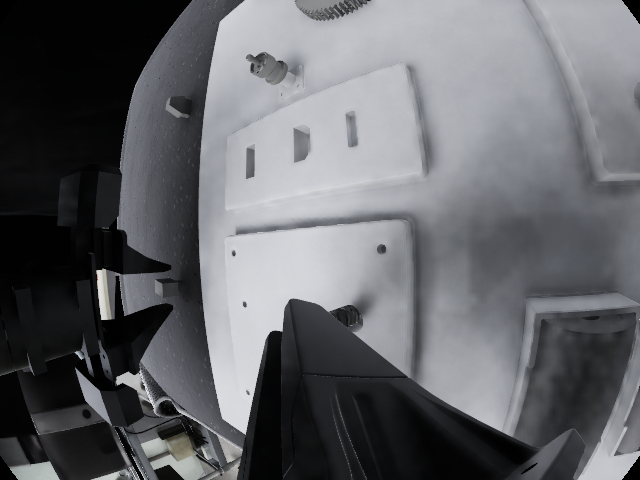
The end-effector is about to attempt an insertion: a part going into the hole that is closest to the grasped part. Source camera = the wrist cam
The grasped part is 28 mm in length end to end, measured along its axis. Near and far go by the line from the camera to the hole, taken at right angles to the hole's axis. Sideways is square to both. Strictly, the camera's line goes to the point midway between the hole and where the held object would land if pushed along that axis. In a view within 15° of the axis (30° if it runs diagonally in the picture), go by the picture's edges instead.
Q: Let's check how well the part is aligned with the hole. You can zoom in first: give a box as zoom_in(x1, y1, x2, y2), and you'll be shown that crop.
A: zoom_in(300, 270, 400, 370)
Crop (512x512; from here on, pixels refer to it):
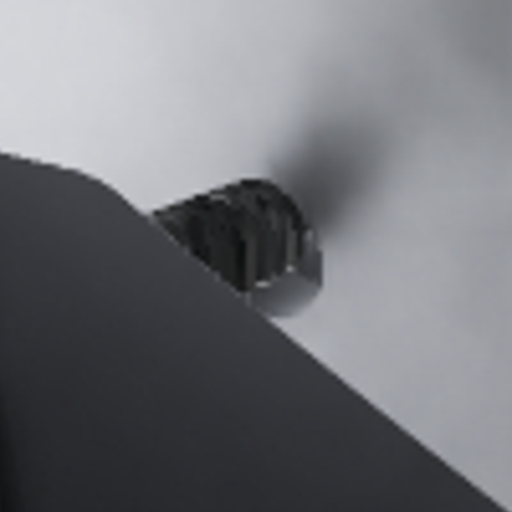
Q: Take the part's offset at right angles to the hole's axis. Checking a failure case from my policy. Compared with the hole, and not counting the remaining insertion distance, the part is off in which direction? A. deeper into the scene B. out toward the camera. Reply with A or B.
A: B
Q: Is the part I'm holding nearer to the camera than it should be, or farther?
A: It's nearer than it should be.
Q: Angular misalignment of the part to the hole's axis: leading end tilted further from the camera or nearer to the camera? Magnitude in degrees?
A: Nearer, 3°
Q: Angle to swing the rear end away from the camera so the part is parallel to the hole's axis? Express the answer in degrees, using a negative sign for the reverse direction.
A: -3
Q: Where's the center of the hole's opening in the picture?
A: (271, 264)
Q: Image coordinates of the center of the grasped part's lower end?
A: (260, 228)
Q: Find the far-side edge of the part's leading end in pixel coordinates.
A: (223, 248)
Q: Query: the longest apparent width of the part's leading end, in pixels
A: 106 px
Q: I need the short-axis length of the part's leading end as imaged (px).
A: 86 px
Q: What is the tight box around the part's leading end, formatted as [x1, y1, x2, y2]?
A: [217, 177, 306, 279]
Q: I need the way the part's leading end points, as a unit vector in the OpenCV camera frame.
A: [0.64, 0.00, 0.77]
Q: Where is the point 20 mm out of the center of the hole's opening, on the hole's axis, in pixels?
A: (127, 340)
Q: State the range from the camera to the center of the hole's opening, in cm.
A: 11.0 cm
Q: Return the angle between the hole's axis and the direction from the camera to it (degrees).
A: 33°
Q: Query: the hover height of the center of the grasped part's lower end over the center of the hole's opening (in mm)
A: 3 mm
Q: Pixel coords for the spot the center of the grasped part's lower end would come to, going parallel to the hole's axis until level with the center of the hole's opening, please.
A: (280, 218)
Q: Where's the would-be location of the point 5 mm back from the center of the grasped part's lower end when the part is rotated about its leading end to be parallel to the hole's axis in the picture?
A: (227, 245)
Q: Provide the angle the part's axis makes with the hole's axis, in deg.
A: 4°
